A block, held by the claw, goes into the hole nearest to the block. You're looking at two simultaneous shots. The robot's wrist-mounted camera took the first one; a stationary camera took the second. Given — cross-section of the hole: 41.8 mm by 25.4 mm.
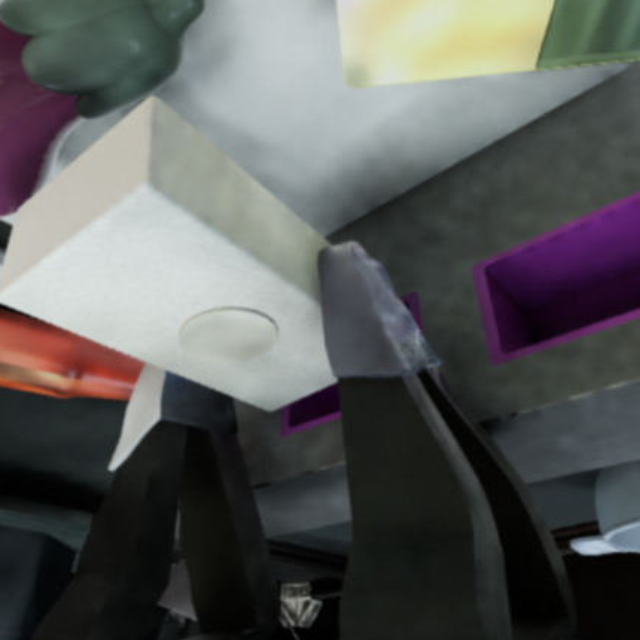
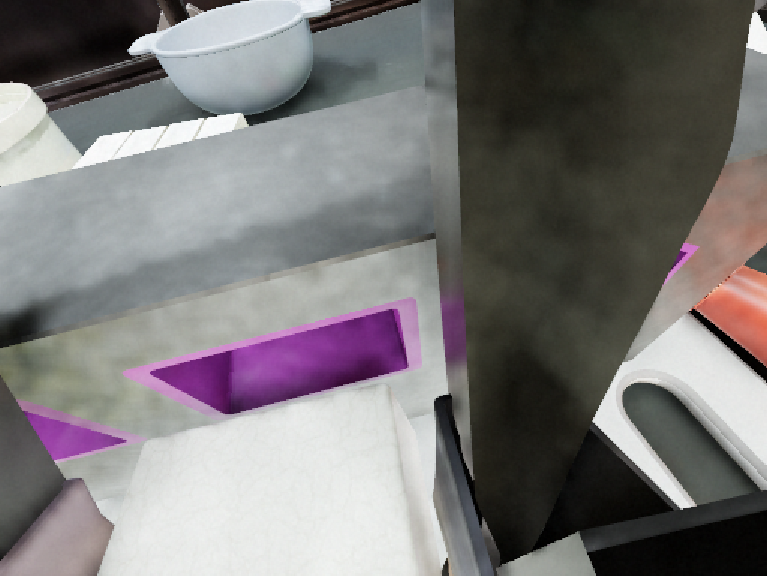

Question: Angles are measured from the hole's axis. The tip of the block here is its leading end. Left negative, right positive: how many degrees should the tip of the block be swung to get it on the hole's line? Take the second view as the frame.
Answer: -6°
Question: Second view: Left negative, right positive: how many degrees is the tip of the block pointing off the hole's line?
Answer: 6°
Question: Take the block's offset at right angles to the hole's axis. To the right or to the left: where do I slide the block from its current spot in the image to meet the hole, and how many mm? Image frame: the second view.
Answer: To the right, 1.5 mm
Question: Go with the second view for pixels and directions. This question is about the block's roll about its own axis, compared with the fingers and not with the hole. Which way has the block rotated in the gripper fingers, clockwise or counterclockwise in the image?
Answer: Counterclockwise
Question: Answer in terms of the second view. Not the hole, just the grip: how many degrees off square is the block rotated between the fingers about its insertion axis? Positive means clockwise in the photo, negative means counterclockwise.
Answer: -6°
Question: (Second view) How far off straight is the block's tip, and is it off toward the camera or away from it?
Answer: 4°, away from the camera
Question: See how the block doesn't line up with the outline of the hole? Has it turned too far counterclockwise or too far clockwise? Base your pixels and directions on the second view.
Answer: counterclockwise
